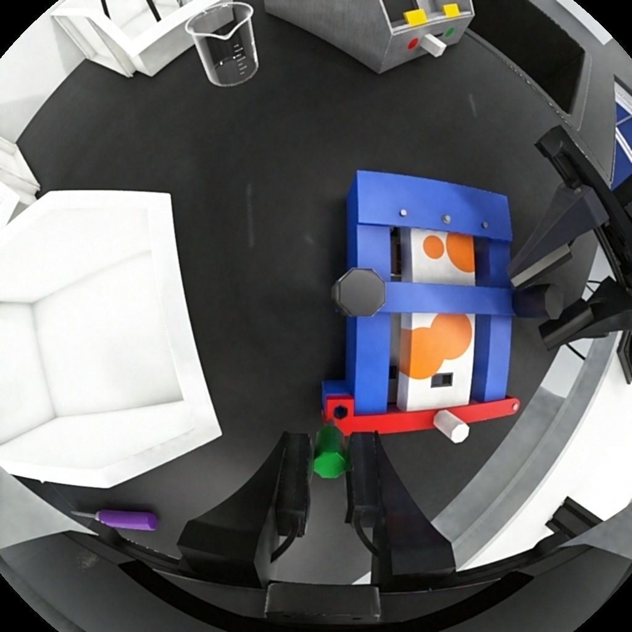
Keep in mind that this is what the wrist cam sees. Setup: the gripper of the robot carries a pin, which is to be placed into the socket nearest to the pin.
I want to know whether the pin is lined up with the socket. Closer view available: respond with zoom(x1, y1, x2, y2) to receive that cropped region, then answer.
zoom(290, 370, 390, 470)
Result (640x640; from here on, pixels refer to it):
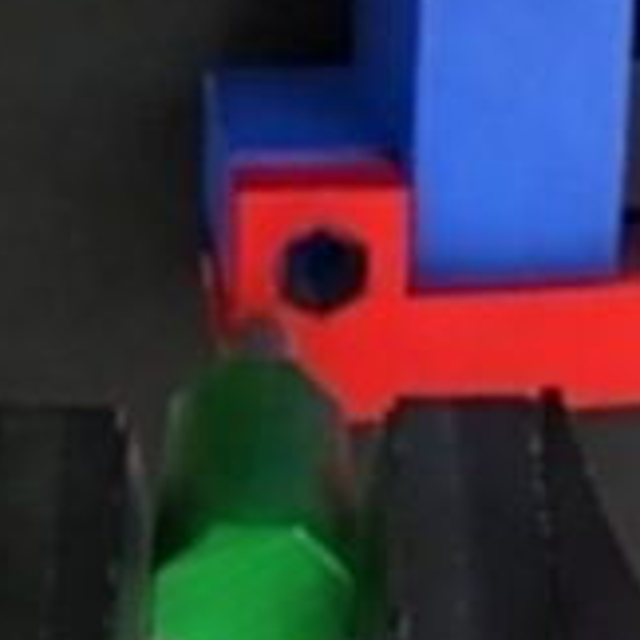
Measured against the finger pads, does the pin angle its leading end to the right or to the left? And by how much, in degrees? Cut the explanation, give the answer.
0 degrees
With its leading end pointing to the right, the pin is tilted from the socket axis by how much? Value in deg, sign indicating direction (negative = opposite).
6
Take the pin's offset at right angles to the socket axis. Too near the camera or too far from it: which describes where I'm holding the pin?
Too far from it.
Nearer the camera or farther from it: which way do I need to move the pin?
Nearer the camera.
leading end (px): [260, 322]
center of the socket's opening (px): [321, 270]
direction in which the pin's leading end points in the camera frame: [0.06, -0.02, 1.00]
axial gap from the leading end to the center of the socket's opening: 0.6 mm
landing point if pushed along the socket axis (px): [260, 319]
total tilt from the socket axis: 6 degrees
